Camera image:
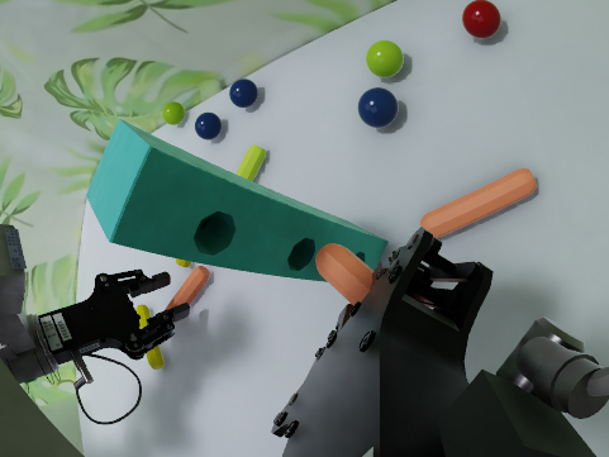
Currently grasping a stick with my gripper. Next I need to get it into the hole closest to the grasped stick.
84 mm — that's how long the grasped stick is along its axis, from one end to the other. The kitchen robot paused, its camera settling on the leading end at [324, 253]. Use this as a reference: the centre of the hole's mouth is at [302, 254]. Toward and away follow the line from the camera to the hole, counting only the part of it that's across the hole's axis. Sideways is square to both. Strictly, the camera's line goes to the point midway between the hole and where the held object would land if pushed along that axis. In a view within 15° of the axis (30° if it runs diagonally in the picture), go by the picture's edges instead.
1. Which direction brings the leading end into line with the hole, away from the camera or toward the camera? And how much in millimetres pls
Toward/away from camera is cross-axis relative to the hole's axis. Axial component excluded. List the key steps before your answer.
Leading end at [324, 253], hole at [302, 254]
Gap along the axis ≈ 11.1 mm
Pushed straight in, it lands at [310, 244]
Its miss has a component of 1.3 px away from the camera
Scale that way ≈ 1.05 px/mm
Offset = 1.3 / 1.05 = 1.2 mm
Final answer: 1.2 mm toward
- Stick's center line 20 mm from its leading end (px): [350, 276]
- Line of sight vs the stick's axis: 62°
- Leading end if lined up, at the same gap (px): [316, 264]
